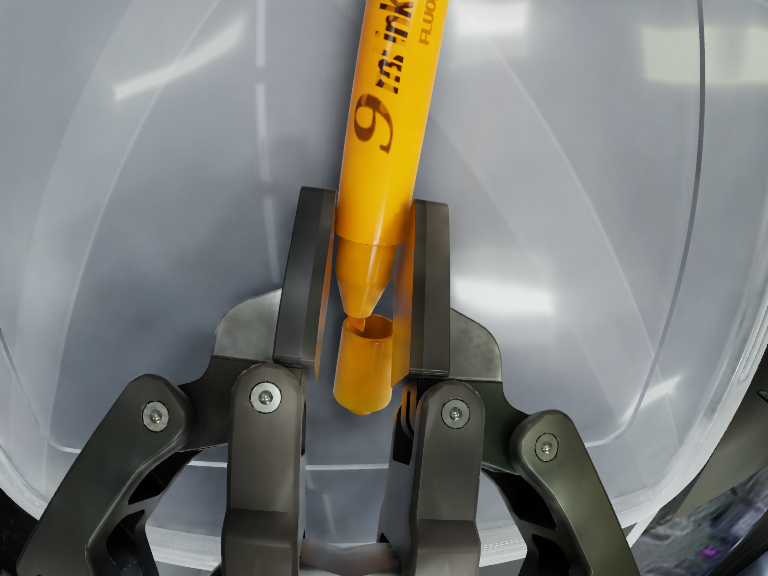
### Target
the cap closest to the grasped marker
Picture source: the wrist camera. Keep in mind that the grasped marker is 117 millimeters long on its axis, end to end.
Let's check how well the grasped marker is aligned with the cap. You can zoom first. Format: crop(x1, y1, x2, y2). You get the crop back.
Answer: crop(210, 180, 430, 400)
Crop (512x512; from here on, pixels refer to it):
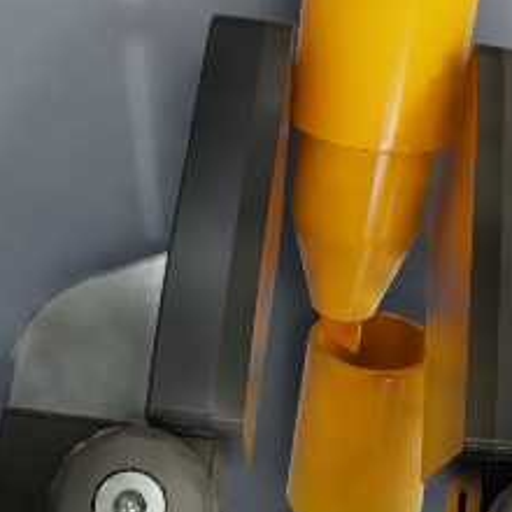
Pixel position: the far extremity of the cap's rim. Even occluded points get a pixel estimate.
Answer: x=377, y=314
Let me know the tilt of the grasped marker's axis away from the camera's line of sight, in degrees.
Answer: 60
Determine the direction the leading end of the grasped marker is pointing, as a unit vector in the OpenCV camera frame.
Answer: [-0.16, 0.90, 0.40]
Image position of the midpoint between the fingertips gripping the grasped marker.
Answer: x=374, y=90
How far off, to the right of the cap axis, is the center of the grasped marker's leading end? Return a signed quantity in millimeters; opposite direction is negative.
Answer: -4
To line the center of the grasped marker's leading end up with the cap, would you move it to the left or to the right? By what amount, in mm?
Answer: 4 mm right
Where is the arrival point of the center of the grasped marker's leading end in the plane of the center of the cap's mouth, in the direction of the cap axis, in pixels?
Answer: x=340, y=363
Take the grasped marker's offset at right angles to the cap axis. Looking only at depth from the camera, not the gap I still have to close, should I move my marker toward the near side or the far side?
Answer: Toward the far side.
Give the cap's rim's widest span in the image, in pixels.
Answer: 113
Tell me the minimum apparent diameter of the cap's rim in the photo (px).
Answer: 56
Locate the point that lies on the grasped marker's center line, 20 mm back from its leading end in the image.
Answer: x=366, y=182
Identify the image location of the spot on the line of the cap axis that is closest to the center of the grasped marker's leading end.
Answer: x=376, y=324
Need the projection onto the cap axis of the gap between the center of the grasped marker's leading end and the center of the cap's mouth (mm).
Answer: 2
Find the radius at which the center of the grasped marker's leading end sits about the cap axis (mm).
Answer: 7
